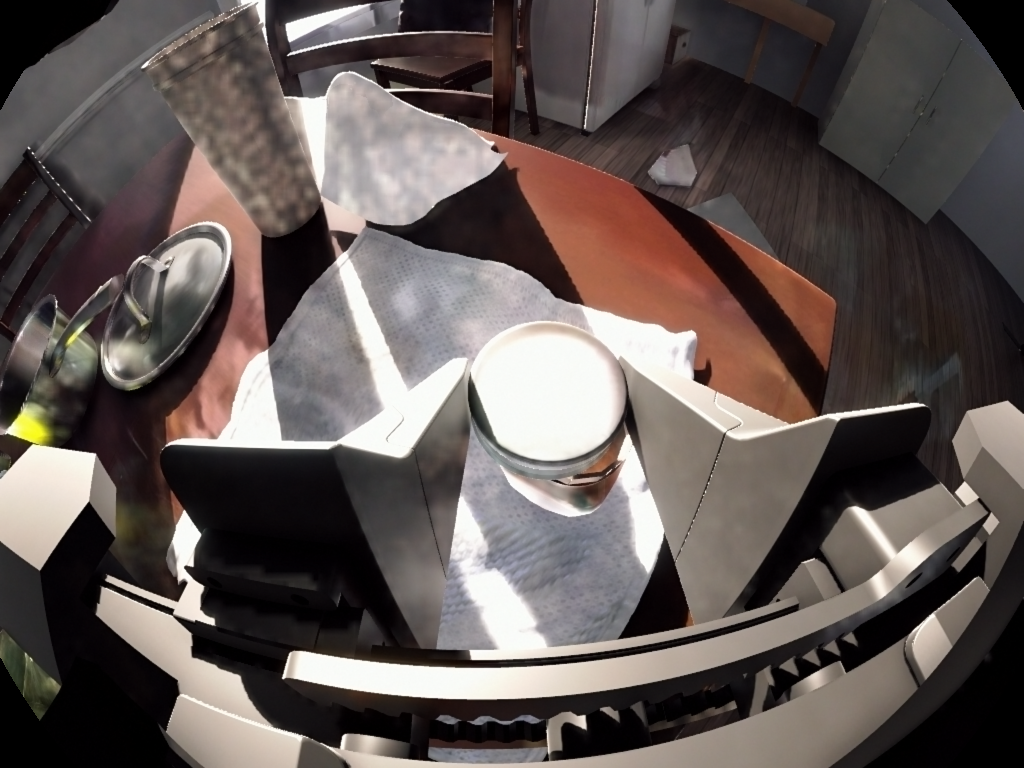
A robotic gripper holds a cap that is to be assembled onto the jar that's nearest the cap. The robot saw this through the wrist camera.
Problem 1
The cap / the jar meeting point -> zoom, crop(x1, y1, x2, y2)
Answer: crop(400, 270, 700, 570)
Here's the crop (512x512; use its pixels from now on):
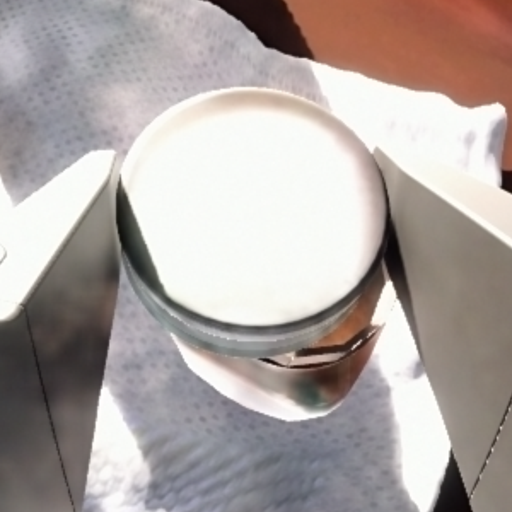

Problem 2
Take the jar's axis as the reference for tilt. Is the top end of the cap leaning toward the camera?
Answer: No

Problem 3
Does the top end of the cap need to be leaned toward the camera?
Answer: Yes

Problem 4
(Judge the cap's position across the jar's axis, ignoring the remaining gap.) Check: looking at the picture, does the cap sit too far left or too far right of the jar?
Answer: Too far left

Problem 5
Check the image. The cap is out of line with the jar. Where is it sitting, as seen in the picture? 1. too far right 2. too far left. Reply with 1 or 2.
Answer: 2

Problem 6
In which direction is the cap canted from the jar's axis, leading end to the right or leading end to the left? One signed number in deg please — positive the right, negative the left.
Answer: 0
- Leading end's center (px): (248,234)
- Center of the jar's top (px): (306,257)
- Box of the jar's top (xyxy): [204, 165, 404, 358]
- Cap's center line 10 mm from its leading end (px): (254,206)
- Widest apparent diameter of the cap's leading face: 254 px
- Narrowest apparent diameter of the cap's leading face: 231 px
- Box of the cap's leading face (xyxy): [120, 127, 373, 358]
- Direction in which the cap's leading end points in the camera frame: [-0.01, 0.47, 0.88]
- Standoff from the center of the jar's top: 8.3 mm
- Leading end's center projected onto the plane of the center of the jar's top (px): (246,250)
